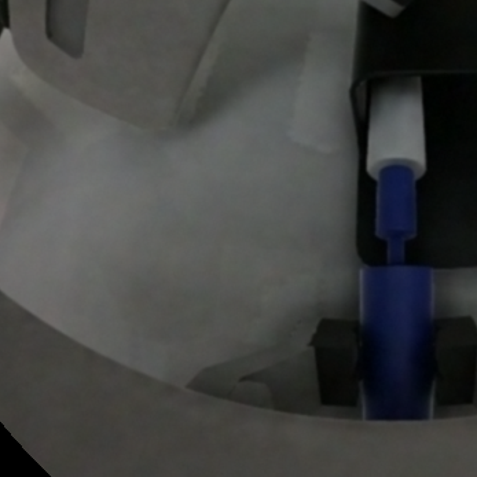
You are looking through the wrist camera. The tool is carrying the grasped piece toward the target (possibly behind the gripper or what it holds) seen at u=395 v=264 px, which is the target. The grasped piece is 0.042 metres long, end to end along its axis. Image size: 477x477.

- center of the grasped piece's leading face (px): x=396, y=270
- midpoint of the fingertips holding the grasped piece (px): x=396, y=339
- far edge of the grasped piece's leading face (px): x=396, y=273
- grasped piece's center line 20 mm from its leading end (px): x=397, y=344
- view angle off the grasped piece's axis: 83.7 deg
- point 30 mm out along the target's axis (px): x=396, y=376
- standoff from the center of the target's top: 1.6 mm
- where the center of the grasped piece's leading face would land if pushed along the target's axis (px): x=396, y=264
